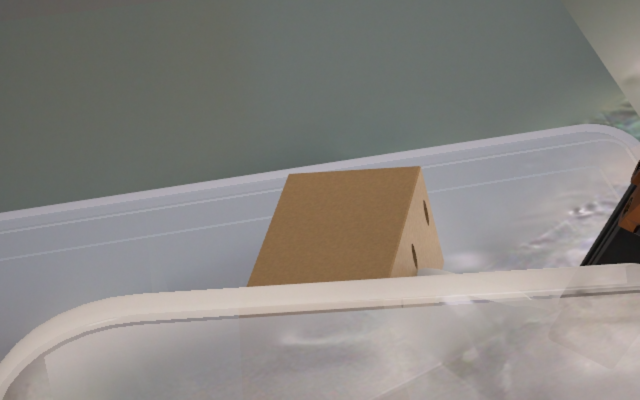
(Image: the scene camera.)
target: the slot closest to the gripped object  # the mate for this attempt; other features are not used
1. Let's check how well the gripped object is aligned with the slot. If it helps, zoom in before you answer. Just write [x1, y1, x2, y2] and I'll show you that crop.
[390, 230, 500, 340]
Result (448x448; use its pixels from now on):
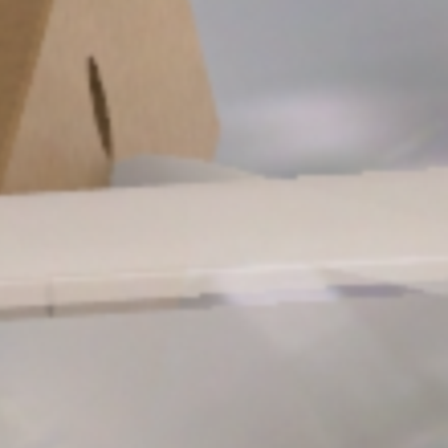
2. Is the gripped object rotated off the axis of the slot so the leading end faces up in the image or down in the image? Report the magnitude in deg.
up, 16 degrees
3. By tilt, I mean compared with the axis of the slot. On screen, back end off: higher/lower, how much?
Lower, 16°
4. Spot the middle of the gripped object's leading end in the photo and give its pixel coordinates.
(112, 175)
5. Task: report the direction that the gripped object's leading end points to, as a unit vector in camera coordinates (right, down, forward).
[-0.95, -0.24, 0.21]
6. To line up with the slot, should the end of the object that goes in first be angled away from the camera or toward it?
away
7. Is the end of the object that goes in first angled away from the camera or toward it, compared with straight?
toward
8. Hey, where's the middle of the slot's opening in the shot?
(100, 108)
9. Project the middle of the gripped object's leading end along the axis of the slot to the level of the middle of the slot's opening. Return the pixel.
(107, 176)
